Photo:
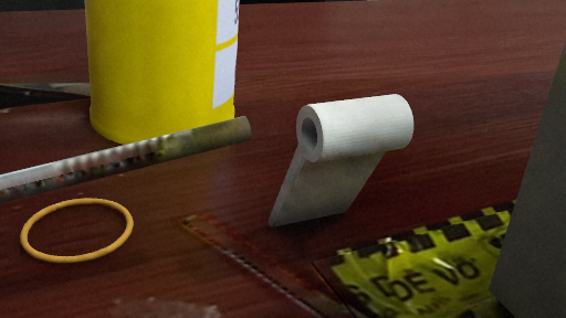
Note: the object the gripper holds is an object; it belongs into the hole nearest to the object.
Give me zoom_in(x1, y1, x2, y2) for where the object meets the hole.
zoom_in(120, 20, 340, 240)
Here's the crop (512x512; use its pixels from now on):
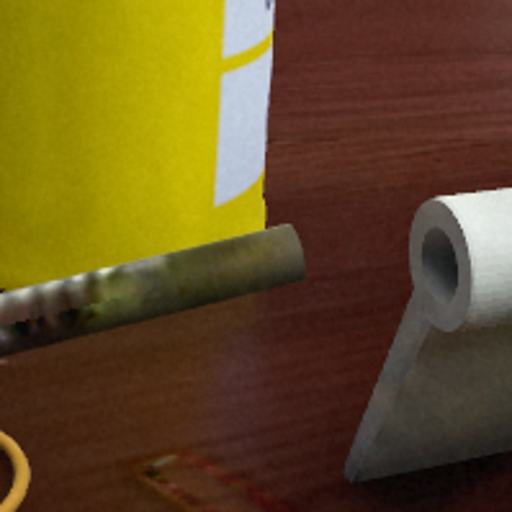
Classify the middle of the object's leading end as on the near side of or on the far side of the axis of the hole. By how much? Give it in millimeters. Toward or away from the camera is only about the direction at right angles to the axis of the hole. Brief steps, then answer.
Leading end at (295, 252), hole at (439, 265)
Gap along the axis ≈ 15.8 mm
Pushed straight in, it lands at (408, 237)
Its miss has a component of 26.4 px to the far side
Scale that way ≈ 3.53 px/mm
Offset = 26.4 / 3.53 = 7.5 mm
=> 7.5 mm to the far side
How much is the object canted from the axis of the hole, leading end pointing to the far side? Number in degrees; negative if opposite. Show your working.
If it were straight, the object would be seen about 68° from end-on
It's seen about 76° from end-on
Its rear end leans 76 - 68 = 8° to the far side, so its leading end points to the near side
=> -8
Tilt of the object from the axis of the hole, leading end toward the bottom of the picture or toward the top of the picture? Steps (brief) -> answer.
Leading end at (295, 252)
30 mm back along its center line: (58, 312)
If it were straight, that would be at (57, 283)
The difference has a component of 28.5 px toward the bottom of the picture
At about 8.52 px/mm, that's 28.5 / 8.52 = 3.3 mm
Its rear end leans asin(3.3 / 30) = 6° that way, so its leading end points toward the top of the picture
=> Up
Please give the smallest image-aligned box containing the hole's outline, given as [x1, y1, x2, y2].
[421, 226, 458, 304]
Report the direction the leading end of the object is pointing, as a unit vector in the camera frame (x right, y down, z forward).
[0.92, -0.25, 0.29]
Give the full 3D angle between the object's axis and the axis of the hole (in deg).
10
